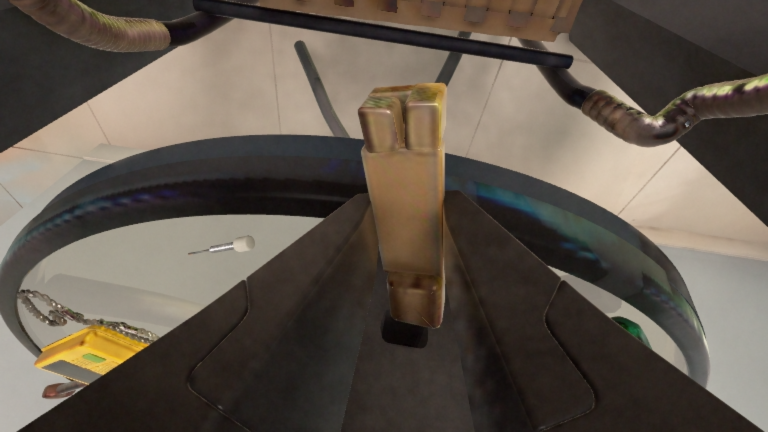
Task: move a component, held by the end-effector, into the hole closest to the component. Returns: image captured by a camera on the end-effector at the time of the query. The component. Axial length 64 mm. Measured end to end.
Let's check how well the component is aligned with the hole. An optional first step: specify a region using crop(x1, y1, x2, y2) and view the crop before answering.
crop(240, 52, 620, 432)
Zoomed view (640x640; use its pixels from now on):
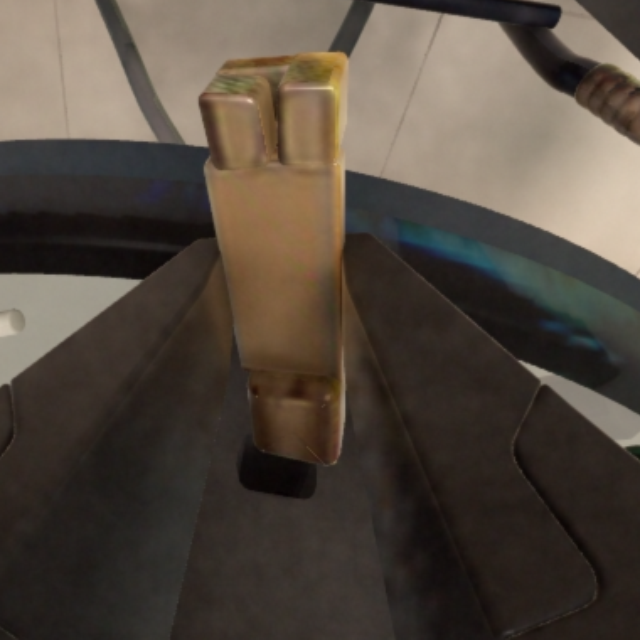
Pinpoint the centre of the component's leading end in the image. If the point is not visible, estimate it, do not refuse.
[300, 436]
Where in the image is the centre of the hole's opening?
[276, 463]
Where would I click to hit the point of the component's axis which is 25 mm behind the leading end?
[292, 337]
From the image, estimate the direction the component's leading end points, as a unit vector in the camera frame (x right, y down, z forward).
[0.12, 0.76, 0.63]
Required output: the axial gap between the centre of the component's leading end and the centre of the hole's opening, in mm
31 mm
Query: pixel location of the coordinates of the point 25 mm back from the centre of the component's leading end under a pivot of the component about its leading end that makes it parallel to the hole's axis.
[329, 347]
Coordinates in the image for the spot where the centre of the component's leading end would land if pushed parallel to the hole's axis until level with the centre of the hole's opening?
[277, 508]
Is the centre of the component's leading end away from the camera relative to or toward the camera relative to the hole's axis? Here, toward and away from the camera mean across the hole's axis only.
toward
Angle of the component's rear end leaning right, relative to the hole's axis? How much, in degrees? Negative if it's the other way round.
-12.7
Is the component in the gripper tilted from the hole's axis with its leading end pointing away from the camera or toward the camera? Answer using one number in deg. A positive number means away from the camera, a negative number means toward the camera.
-0.8
